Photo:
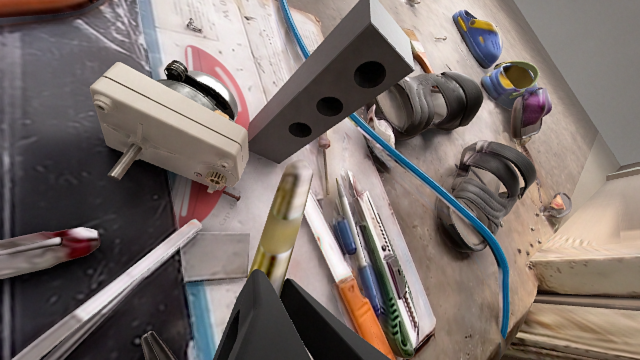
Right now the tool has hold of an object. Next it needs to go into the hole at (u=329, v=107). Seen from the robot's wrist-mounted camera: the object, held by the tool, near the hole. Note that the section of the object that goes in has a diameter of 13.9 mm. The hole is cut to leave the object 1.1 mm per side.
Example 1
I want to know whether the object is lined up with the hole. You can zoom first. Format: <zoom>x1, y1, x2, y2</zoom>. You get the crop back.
<zoom>170, 20, 390, 240</zoom>
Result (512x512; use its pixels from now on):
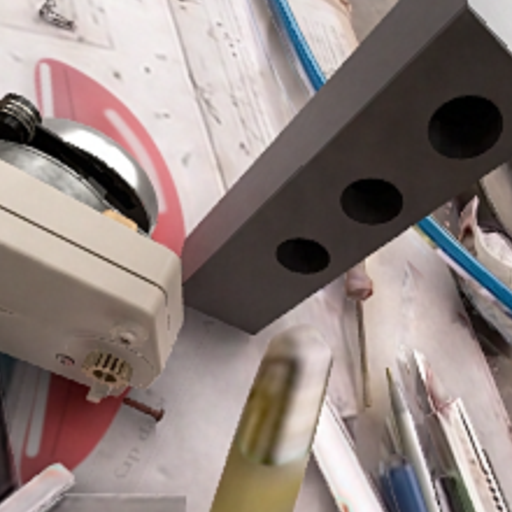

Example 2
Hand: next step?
Tilt the object's tail end 9° right, pivoting on its leading end. Shift the object 12.0 mm right and 6.4 mm to the far side. Then push it straight in.

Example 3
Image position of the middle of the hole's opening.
[371, 202]

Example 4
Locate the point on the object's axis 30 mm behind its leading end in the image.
[265, 467]

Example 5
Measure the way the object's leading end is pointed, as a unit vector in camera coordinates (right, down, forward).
[0.22, -0.87, 0.44]

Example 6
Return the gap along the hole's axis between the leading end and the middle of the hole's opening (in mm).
43.9 mm

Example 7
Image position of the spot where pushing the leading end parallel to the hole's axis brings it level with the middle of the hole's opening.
[325, 178]

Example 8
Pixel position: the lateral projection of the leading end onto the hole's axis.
[361, 351]
